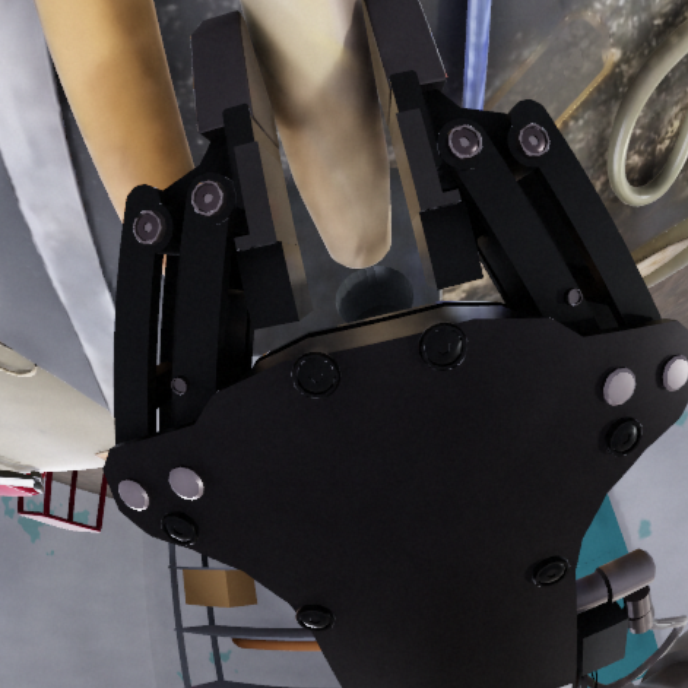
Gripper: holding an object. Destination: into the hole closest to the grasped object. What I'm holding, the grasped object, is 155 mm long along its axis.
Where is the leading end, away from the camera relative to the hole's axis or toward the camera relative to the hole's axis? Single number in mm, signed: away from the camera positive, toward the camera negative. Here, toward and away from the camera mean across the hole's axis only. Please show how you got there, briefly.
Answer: Leading end at [361, 249], hole at [374, 296]
Gap along the axis ≈ 19.0 mm
Pushed straight in, it lands at [372, 290]
Its miss has a component of 6.3 px away from the camera
Scale that way ≈ 2.9 px/mm
Offset = 6.3 / 2.9 = 2.2 mm
=> 2.2
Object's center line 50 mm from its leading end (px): [315, 70]
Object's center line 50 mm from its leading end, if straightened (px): [317, 71]
